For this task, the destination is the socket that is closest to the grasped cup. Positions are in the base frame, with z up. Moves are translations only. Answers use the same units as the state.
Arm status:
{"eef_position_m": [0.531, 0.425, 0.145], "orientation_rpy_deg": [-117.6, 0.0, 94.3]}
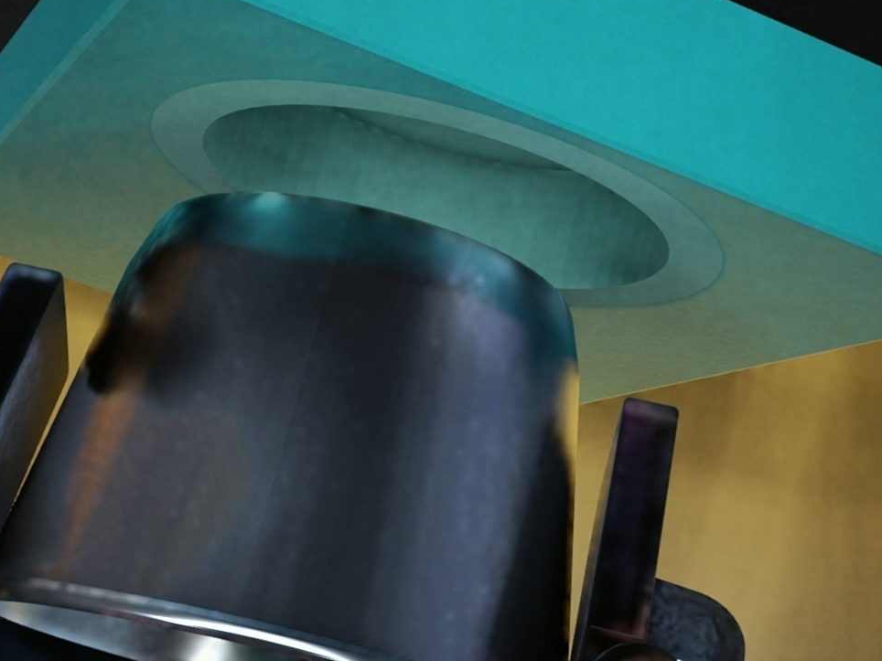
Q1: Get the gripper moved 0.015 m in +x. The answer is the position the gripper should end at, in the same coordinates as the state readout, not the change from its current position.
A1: [0.546, 0.425, 0.145]

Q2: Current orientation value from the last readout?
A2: [-117.6, 0.0, 94.3]
